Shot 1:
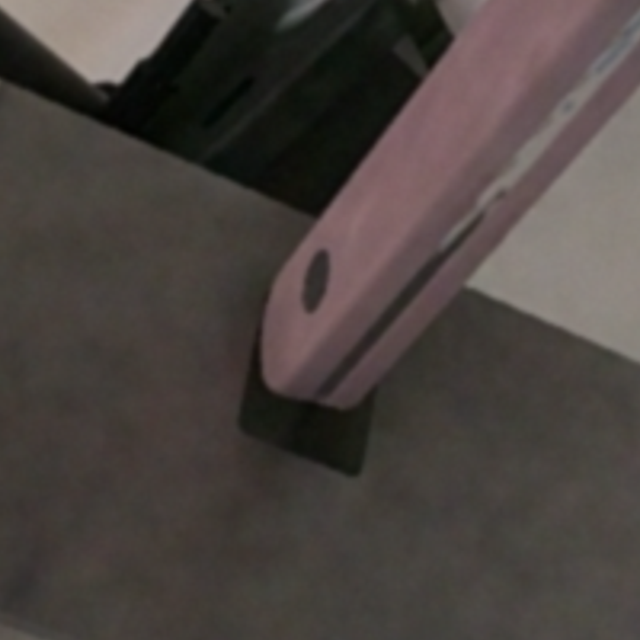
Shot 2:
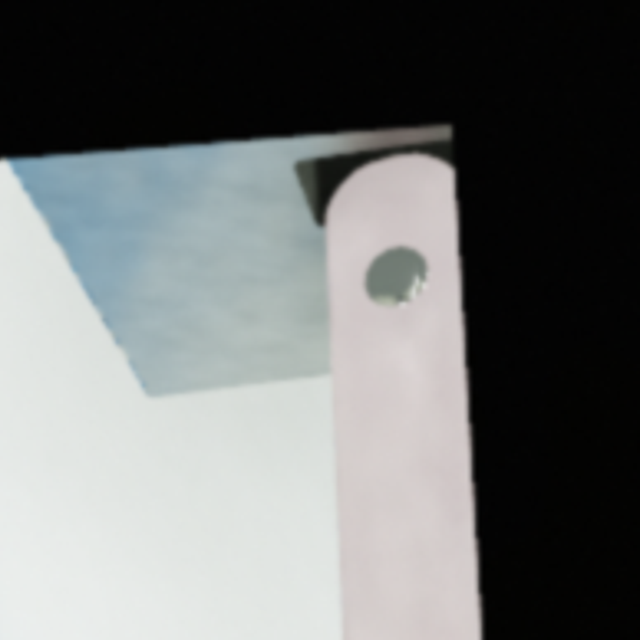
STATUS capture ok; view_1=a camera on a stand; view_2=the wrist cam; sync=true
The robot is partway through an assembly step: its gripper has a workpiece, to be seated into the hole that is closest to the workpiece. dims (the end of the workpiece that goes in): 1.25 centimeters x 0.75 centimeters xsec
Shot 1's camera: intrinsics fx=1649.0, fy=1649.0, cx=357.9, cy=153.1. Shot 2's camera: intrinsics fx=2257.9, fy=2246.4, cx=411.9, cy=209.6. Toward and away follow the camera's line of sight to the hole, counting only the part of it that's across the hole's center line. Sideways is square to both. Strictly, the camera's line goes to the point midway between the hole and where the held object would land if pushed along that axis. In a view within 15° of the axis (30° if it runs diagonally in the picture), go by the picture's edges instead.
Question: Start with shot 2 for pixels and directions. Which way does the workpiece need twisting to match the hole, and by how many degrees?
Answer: Clockwise, 12°
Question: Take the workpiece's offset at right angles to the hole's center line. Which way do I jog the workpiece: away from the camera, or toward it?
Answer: away
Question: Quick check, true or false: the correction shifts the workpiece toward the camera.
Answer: False
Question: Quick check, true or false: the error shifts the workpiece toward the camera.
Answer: True
